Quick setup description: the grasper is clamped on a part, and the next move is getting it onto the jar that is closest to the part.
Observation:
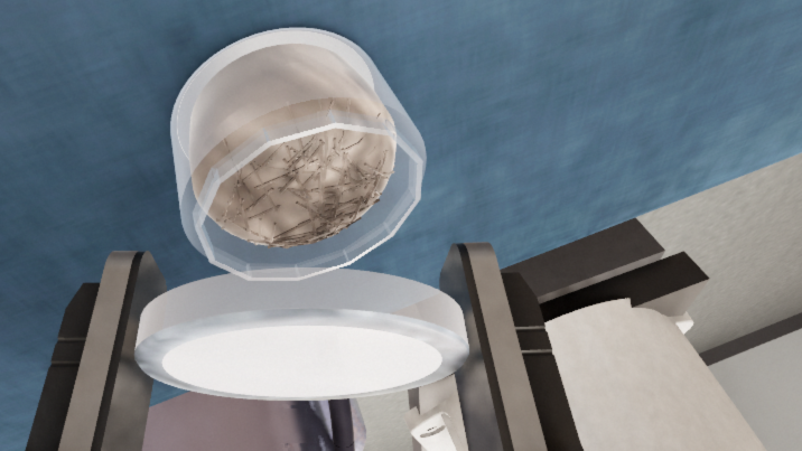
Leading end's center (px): (302, 329)
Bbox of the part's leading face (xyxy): [140, 267, 462, 368]
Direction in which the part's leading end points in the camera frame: [-0.01, -0.80, 0.60]
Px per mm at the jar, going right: 4.3
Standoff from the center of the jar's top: 26.6 mm
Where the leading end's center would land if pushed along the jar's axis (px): (271, 224)
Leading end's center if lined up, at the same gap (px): (353, 314)

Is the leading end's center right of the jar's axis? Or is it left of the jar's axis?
Left

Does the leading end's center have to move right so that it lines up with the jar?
Yes

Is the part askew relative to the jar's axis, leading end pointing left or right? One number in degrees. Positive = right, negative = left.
16.6

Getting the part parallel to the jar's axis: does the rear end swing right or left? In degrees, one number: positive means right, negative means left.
16.6

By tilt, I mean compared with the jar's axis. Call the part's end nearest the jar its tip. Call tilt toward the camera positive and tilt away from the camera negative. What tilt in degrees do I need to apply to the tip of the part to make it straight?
-7.6°

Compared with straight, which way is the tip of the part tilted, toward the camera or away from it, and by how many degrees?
Toward the camera, 7.6°
